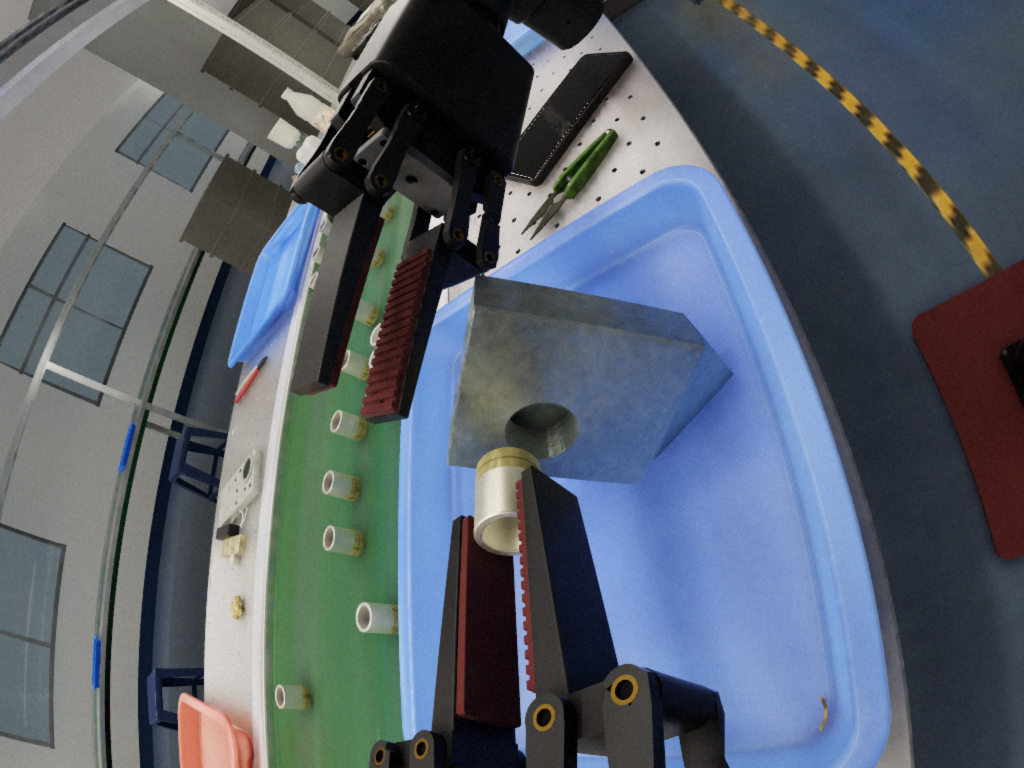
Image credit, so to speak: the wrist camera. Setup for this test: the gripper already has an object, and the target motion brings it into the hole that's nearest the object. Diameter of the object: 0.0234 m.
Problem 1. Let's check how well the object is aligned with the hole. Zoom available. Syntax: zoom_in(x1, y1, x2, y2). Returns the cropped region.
zoom_in(390, 340, 620, 570)
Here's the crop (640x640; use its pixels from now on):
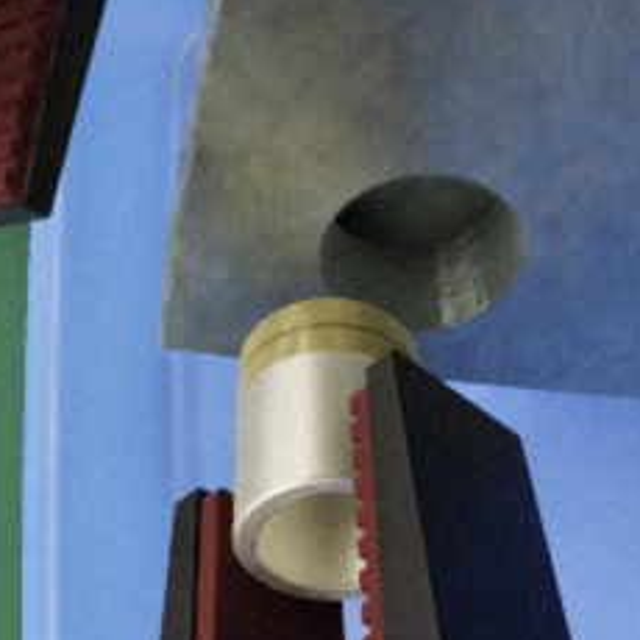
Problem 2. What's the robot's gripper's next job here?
Shift the object 13.6 mm right and 5.4 mm toward the camera. Then guide it straight in.
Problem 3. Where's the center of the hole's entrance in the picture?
(422, 256)
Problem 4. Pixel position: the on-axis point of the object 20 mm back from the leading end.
(332, 479)
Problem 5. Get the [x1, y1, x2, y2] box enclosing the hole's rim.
[318, 174, 524, 331]
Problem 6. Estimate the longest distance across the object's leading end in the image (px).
178
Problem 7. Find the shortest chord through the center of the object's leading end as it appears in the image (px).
127
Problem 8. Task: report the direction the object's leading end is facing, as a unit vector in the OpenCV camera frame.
[-0.03, -0.56, 0.83]
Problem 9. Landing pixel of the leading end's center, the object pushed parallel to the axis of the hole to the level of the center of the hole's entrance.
(325, 295)
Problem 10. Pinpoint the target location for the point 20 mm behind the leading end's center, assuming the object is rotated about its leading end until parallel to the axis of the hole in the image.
(335, 481)
